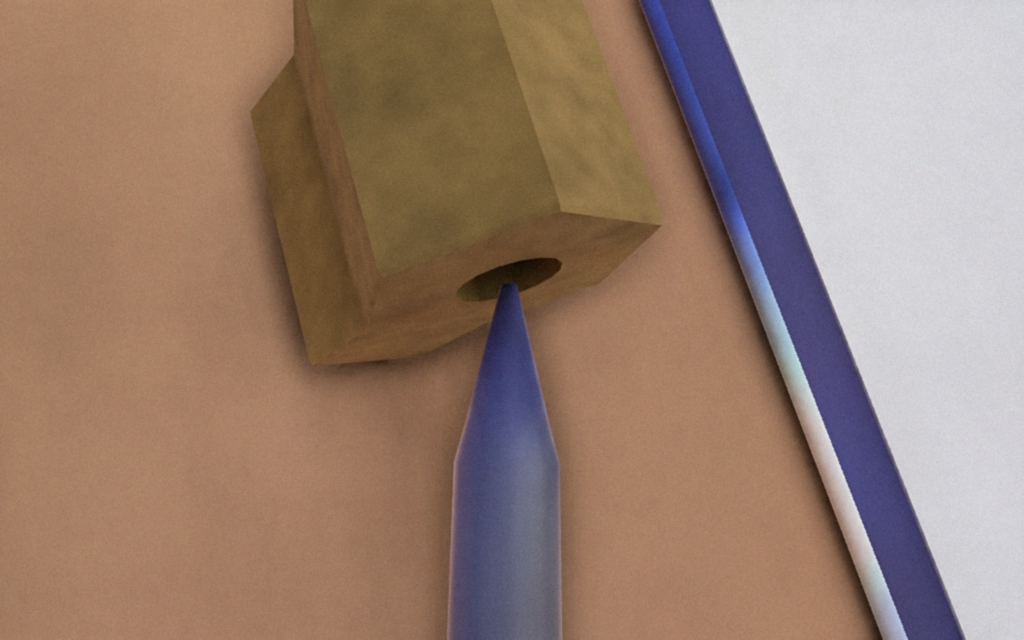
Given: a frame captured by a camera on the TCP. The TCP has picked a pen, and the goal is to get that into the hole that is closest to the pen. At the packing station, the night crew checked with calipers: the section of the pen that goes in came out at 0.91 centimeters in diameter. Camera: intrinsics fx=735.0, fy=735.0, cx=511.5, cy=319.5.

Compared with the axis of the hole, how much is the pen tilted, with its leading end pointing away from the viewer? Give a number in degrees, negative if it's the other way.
-1
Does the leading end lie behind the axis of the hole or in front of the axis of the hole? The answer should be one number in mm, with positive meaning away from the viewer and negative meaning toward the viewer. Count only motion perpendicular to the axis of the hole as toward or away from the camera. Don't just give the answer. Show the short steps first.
Leading end at (508,285), hole at (509,280)
Gap along the axis ≈ 0.9 mm
Pushed straight in, it lands at (506,276)
Its miss has a component of 5.5 px toward the viewer
Scale that way ≈ 3.01 px/mm
Offset = 5.5 / 3.01 = 1.8 mm
So: -1.8
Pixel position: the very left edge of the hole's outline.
(455,297)
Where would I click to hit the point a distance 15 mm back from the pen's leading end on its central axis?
(506,452)
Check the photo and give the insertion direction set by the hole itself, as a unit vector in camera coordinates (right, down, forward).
[-0.29, -0.93, 0.22]
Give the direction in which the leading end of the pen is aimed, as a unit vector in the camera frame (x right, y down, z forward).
[0.01, -0.98, 0.20]
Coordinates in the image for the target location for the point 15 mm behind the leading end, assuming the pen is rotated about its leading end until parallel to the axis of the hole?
(558,445)
